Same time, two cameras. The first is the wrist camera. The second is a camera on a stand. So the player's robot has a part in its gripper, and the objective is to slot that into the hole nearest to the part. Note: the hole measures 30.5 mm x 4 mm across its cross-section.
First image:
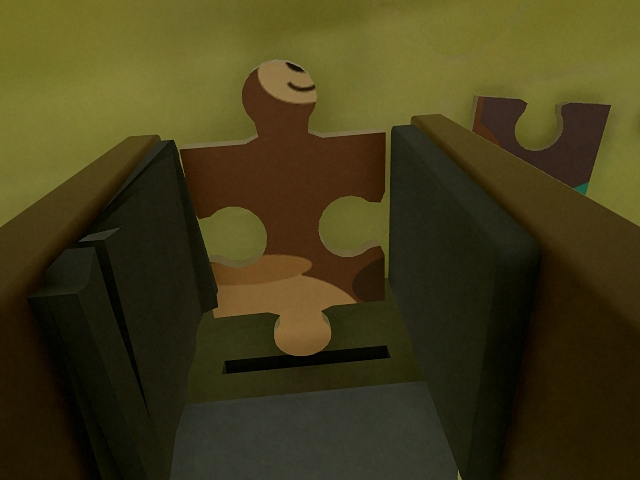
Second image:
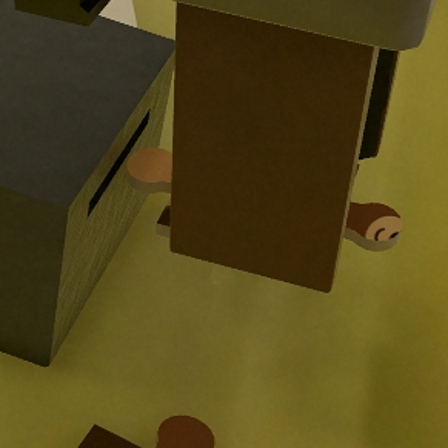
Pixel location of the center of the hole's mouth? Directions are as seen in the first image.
[306, 359]
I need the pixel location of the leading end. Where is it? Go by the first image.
[304, 351]
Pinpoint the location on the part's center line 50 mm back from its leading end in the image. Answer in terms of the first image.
[275, 60]
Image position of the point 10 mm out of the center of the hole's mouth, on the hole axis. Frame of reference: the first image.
[301, 312]
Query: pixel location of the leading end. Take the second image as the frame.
[128, 163]
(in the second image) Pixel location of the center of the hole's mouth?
[120, 160]
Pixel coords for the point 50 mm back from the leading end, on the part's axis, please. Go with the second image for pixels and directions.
[400, 233]
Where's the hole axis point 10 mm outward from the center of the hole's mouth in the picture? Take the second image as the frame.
[172, 178]
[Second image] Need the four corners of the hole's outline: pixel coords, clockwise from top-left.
[150, 107], [147, 123], [86, 219], [89, 202]
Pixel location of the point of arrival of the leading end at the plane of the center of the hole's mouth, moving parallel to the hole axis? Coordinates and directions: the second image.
[120, 161]
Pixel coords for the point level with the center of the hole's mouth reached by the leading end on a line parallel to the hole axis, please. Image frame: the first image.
[305, 358]
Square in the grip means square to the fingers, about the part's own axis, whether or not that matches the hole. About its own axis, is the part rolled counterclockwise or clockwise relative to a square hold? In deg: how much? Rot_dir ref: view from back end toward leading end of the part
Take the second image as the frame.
Counterclockwise, 1°
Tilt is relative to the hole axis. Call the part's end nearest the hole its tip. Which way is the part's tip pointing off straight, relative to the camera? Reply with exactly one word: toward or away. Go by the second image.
away
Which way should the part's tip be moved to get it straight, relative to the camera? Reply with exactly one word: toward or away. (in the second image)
toward
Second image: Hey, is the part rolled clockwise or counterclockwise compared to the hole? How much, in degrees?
Counterclockwise, 1°
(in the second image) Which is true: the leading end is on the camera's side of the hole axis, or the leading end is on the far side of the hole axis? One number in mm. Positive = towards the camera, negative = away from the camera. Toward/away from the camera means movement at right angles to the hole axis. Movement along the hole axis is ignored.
-0.4
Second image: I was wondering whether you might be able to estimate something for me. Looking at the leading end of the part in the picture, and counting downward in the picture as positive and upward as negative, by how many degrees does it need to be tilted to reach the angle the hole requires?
-4°
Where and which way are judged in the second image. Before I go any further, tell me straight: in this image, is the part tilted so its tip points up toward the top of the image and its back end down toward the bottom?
No
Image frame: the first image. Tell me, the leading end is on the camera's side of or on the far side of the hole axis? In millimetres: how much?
Far side, 0.3 mm
